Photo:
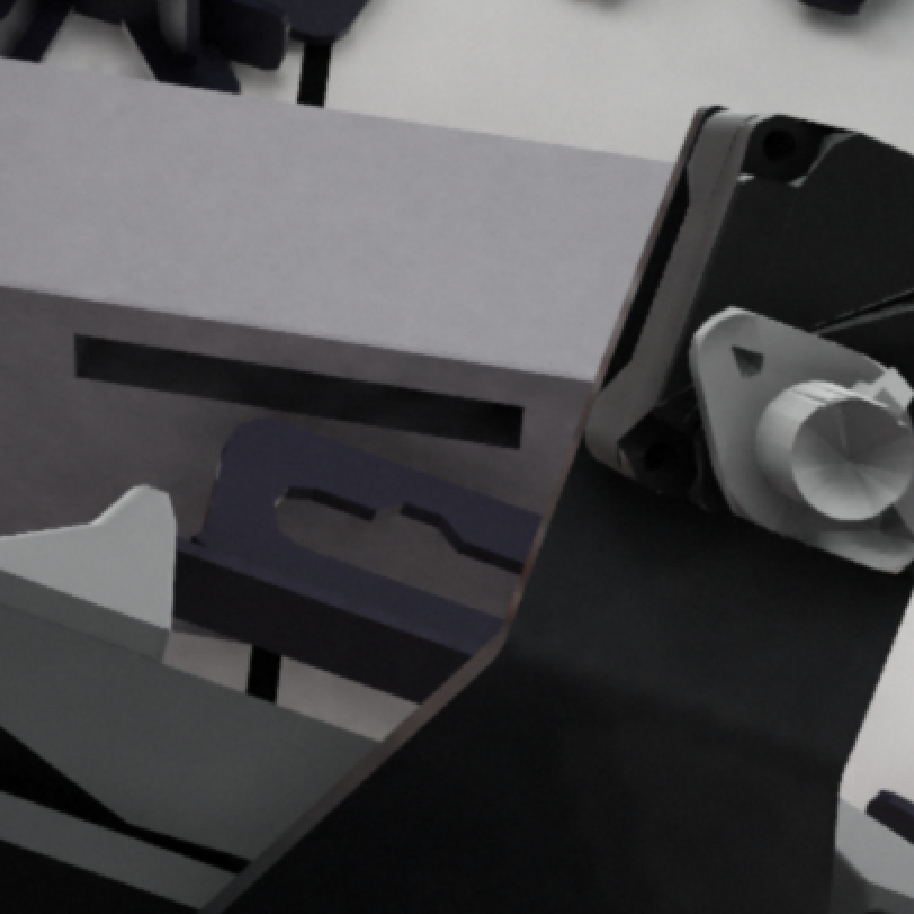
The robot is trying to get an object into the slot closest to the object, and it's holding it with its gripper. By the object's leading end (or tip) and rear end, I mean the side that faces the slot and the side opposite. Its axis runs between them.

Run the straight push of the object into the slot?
No. Swing the object's rear end 7° away from the camera, pivoting on its leading end. Turn it 16° counterclockwise, as seen from its rear end. Move the object 15 mm left and 7 mm away from the camera. Then push it straight in.
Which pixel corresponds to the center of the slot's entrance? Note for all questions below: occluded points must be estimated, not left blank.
[296, 391]
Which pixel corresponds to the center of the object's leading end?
[427, 481]
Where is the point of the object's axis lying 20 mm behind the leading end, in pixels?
[397, 628]
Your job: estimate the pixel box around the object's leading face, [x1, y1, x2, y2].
[246, 410, 608, 550]
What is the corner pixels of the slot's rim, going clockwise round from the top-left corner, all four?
[74, 333], [523, 407], [519, 450], [75, 377]
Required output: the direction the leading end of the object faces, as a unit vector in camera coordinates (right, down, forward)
[0.17, -0.70, 0.69]
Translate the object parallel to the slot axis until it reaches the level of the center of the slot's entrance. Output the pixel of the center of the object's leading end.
[449, 381]
